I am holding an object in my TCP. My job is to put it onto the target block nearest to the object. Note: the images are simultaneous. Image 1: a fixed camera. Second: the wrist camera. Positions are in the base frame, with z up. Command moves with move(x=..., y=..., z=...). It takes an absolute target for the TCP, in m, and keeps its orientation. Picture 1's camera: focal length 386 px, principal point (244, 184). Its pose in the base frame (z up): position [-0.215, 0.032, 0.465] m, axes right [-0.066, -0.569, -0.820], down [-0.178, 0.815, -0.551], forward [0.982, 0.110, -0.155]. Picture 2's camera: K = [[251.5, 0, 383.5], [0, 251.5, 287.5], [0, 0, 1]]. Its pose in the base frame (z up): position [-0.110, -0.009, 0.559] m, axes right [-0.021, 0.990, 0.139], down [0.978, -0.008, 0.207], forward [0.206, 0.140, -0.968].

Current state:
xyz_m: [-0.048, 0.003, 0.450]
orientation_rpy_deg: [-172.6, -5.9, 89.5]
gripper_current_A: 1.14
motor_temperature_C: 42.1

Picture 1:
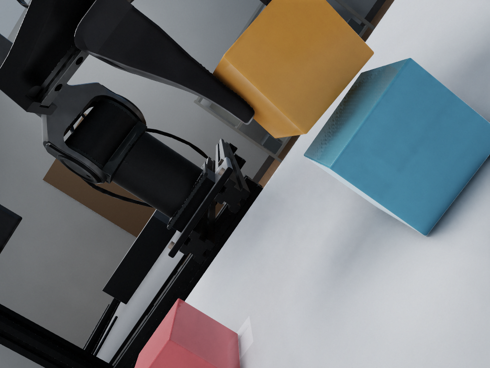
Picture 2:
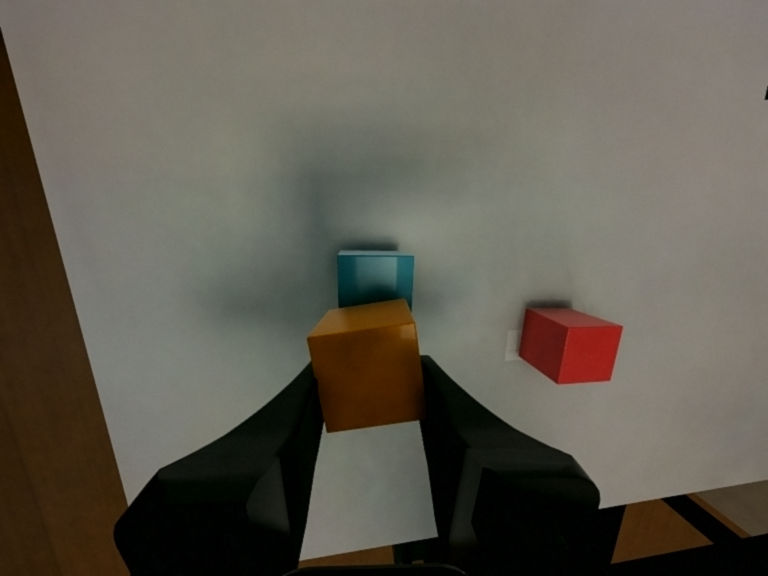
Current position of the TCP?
[-0.048, 0.003, 0.450]

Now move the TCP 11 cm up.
move(x=-0.048, y=0.003, z=0.560)

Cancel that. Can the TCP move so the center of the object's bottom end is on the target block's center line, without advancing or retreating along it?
move(x=-0.072, y=0.005, z=0.450)
